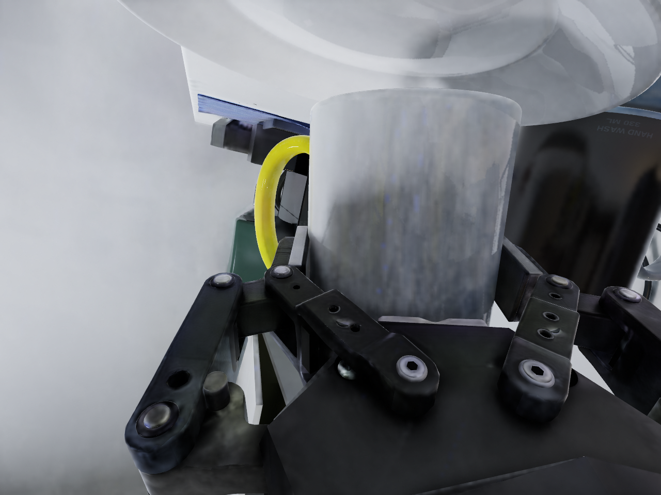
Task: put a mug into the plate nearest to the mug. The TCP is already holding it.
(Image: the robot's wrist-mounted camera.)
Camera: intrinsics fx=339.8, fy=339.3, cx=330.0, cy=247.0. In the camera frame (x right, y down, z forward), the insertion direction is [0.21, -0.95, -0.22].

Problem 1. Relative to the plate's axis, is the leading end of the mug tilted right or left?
Left
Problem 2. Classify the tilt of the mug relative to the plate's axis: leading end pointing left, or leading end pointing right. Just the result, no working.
Left
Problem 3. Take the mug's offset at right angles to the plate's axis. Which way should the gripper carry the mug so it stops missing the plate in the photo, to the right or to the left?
It should carry it to the left.
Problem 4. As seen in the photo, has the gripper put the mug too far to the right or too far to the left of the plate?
It has put it too far to the right.
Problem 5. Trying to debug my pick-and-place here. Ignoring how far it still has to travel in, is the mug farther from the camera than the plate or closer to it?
Closer
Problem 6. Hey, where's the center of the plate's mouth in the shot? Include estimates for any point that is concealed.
(361,68)
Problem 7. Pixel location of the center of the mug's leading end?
(409,110)
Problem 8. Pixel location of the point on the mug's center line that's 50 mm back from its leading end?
(400,231)
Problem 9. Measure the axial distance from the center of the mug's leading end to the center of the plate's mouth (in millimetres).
12.9 mm
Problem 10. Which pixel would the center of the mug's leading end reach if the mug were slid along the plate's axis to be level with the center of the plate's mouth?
(418,76)
